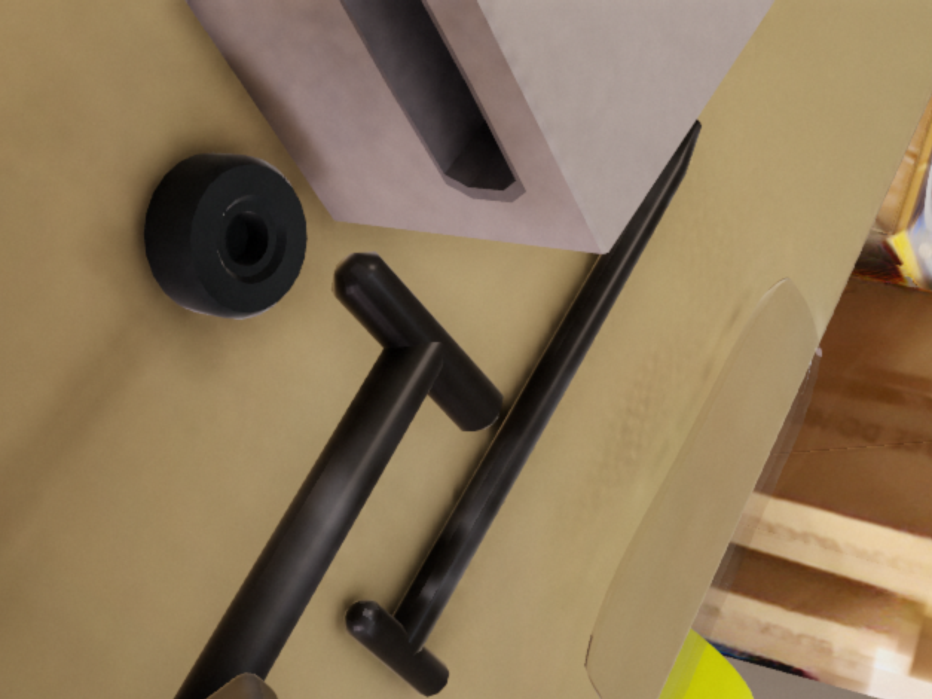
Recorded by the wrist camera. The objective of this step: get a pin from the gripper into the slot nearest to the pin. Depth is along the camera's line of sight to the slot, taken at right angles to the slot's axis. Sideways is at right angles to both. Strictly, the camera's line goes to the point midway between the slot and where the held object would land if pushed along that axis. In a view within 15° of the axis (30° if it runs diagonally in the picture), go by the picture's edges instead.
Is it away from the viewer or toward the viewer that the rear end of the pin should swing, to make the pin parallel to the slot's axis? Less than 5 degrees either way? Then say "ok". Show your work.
If it were straight, the pin would be seen about 64° from end-on
It's seen about 62° from end-on
Its rear end leans 64 - 62 = 2° toward the viewer, so its leading end points away from the viewer
=> ok
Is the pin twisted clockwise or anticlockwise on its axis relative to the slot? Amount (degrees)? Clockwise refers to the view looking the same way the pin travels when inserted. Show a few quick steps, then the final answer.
Across its leading end, its midline runs from (360, 242) to (499, 397)
Matched to the slot, that would run from (376, 241) to (483, 396)
So it's rolled about 10° anticlockwise
=> anticlockwise, 10 degrees
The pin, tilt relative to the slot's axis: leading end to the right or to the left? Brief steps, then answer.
Leading end at (433, 323)
30 mm back along its center line: (249, 638)
If it were straight, that would be at (218, 624)
The difference has a component of 32.2 px to the right
At about 13.78 px/mm, that's 32.2 / 13.78 = 2.3 mm
Its rear end leans asin(2.3 / 30) = 4° that way, so its leading end points to the left
=> left
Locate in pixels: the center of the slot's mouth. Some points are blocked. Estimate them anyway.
(429, 87)
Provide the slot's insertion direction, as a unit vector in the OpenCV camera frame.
[0.49, -0.77, 0.42]
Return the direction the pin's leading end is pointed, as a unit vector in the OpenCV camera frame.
[0.40, -0.80, 0.45]
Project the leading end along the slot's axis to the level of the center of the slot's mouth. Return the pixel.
(536, 179)
